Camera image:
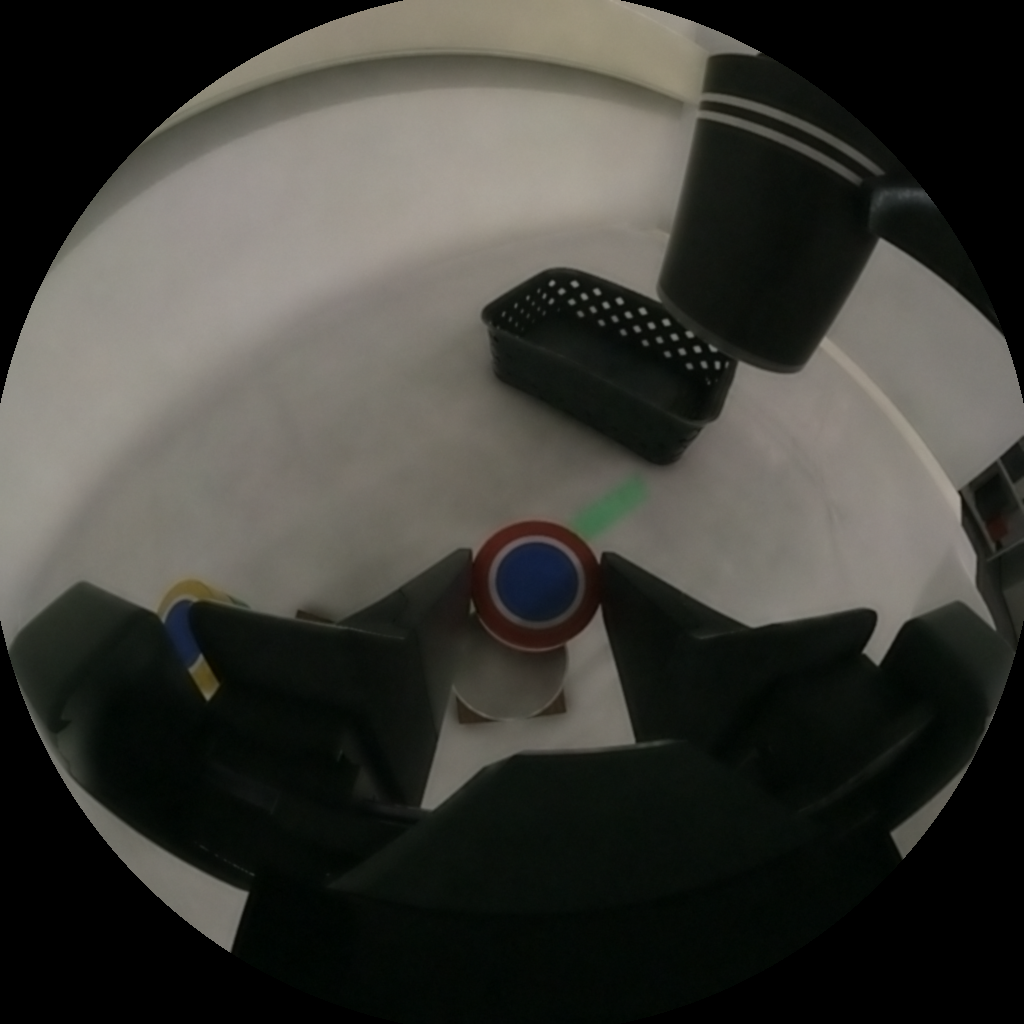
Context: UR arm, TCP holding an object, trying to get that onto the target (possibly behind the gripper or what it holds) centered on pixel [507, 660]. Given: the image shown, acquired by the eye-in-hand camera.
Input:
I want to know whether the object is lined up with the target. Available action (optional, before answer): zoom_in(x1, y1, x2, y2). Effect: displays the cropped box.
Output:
zoom_in(330, 410, 780, 860)
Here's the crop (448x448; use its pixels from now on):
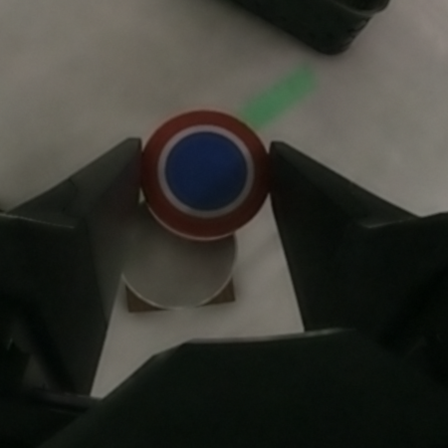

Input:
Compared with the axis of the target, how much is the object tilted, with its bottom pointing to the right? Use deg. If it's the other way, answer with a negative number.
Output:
0

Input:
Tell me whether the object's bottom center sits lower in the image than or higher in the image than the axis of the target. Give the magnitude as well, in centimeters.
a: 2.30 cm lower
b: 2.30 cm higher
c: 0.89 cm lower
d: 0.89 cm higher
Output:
b
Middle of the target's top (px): [176, 249]
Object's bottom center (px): [203, 180]
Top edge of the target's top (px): [176, 189]
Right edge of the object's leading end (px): [262, 179]
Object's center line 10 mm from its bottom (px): [205, 172]
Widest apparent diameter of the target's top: 124 px
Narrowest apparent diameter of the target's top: 118 px
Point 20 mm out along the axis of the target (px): [176, 245]
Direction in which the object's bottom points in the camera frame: [-0.02, 0.44, 0.90]
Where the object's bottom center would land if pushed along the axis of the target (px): [202, 181]
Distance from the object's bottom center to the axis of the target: 2.46 cm
